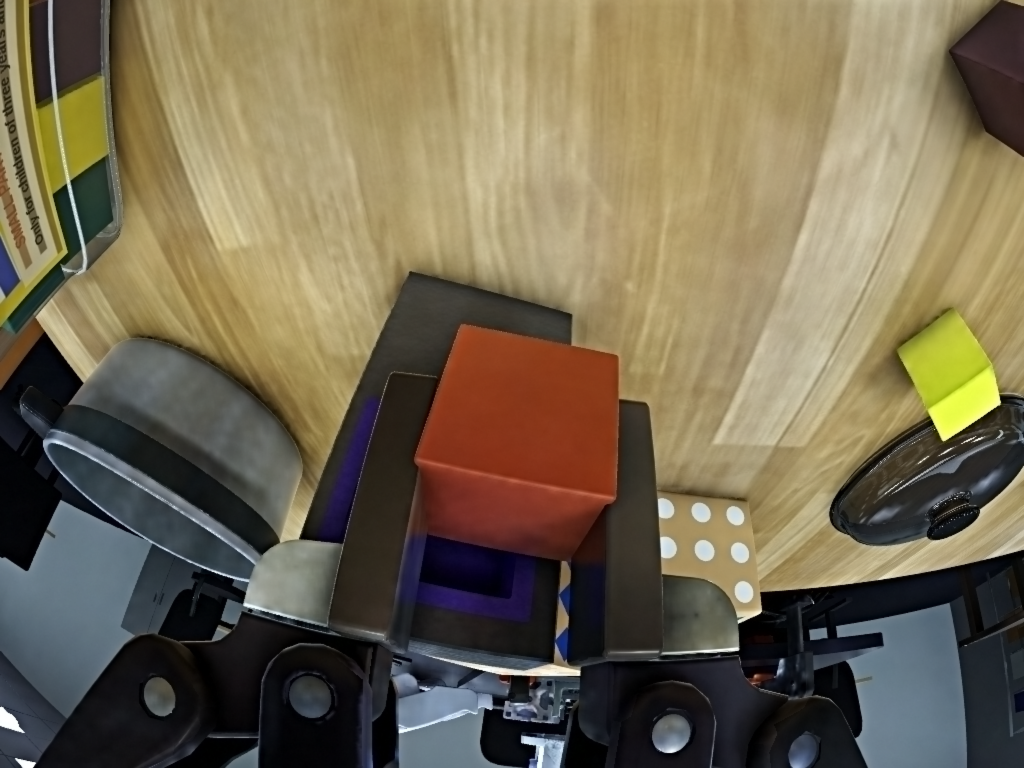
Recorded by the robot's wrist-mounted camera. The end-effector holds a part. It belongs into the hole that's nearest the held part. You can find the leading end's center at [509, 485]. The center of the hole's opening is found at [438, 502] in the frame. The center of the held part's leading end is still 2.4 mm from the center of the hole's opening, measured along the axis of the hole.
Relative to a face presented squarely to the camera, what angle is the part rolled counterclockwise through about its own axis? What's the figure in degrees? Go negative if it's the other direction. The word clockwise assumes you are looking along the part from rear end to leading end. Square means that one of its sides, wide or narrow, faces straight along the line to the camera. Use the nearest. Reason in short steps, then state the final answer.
Across its leading end, its midline runs from [440, 471] to [577, 498]
Square to the camera, that would run from [441, 468] to [577, 501]
So it's rolled about 3° counterclockwise
Answer: +3
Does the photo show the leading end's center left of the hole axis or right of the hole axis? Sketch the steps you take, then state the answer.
Leading end at [509, 485], hole at [438, 502]
Gap along the axis ≈ 2.4 mm
Pushed straight in, it lands at [506, 491]
Its miss has a component of 57.7 px right
Scale that way ≈ 5.54 px/mm
Offset = 57.7 / 5.54 = 10.4 mm
Answer: right
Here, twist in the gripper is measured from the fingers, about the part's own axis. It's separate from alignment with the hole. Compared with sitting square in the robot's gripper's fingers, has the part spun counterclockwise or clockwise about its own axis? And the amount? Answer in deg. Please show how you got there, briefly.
Across its leading end, its midline runs from [440, 471] to [577, 498]
Square in the fingers, that would run from [439, 476] to [578, 492]
So it's rolled about 5° clockwise
Answer: clockwise, 5 degrees
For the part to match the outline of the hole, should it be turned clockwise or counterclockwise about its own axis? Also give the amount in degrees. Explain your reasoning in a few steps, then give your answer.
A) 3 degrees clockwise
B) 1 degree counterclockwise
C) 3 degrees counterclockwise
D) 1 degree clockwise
Across its leading end, its midline runs from [440, 471] to [577, 498]
Matched to the hole, that would run from [440, 474] to [578, 495]
So it's rolled about 3° clockwise
Answer: C
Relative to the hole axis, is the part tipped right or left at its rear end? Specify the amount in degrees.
left, 7 degrees
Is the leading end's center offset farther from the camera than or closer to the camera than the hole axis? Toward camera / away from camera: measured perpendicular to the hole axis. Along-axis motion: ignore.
farther
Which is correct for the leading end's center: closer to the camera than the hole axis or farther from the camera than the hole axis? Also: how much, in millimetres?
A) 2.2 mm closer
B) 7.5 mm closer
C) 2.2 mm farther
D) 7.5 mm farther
D
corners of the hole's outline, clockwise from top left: [380, 415], [528, 451], [511, 599], [333, 558]
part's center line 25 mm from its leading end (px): [529, 400]
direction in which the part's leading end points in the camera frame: [-0.11, 0.64, 0.76]
